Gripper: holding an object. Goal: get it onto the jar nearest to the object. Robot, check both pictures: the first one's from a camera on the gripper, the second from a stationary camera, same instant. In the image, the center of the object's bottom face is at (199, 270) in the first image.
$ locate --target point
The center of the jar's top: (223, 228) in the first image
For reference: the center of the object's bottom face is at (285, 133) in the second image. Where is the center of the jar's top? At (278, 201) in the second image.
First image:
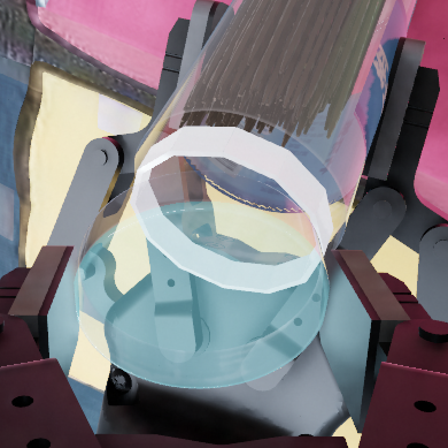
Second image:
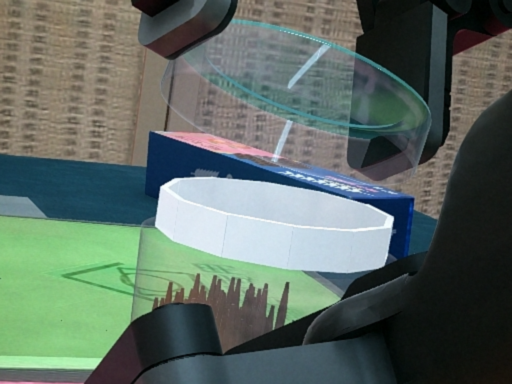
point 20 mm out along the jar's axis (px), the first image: (192, 292)
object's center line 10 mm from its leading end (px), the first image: (200, 301)
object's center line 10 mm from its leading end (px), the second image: (301, 88)
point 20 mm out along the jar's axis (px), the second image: (293, 104)
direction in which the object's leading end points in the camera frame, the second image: [-0.32, 0.92, -0.22]
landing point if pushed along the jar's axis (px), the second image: (275, 200)
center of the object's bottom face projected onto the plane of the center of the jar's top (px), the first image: (221, 226)
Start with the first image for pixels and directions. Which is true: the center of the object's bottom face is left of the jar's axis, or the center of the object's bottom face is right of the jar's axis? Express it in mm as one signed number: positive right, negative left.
-0.6
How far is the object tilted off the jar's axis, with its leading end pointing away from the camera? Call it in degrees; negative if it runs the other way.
17
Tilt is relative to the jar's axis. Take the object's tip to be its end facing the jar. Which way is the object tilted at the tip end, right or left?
Left
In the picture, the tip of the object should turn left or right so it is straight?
right
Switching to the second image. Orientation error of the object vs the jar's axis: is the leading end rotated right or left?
left
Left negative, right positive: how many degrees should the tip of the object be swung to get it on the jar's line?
10°
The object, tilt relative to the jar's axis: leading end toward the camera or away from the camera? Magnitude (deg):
22° toward
